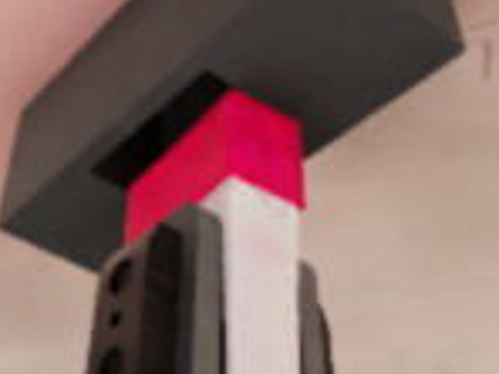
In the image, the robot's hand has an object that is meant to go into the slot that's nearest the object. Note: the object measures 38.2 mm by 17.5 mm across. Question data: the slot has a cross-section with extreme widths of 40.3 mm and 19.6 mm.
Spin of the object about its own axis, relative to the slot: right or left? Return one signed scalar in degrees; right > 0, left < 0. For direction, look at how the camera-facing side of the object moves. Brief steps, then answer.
Across its leading end, its midline runs from [175, 140] to [244, 172]
Matched to the slot, that would run from [178, 138] to [241, 174]
So it's rolled about 6° left
Final answer: -6

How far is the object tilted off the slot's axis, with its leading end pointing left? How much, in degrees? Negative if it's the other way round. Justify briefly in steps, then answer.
Leading end at [210, 157]
10 mm back along its center line: [209, 194]
If it were straight, that would be at [210, 194]
The difference has a component of 0.1 px left
At about 4.97 px/mm, that's 0.1 / 4.97 = 0.0 mm
Its tail end leans asin(0.0 / 10) = 0° that way
Final answer: 0

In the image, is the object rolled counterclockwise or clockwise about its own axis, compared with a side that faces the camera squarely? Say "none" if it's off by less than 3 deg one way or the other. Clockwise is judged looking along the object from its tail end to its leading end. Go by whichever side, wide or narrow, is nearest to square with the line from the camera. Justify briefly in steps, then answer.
Across its leading end, its midline runs from [175, 140] to [244, 172]
Square to the camera, that would run from [169, 156] to [252, 157]
So it's rolled about 35° clockwise
Final answer: Clockwise

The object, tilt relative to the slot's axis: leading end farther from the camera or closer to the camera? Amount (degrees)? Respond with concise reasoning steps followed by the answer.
If it were straight, the object would be seen about 48° from end-on
It's seen about 49° from end-on
Its tail end leans 49 - 48 = 1° farther from the camera, so its leading end points closer to the camera
Final answer: Closer, 1 deg

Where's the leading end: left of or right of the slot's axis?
Right

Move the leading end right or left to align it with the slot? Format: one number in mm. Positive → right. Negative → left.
-6.7
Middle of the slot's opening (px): [179, 145]
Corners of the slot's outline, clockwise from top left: [88, 171], [206, 68], [280, 116], [157, 207]
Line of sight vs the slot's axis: 48 deg
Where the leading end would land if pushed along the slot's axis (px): [210, 146]
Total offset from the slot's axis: 6.7 mm
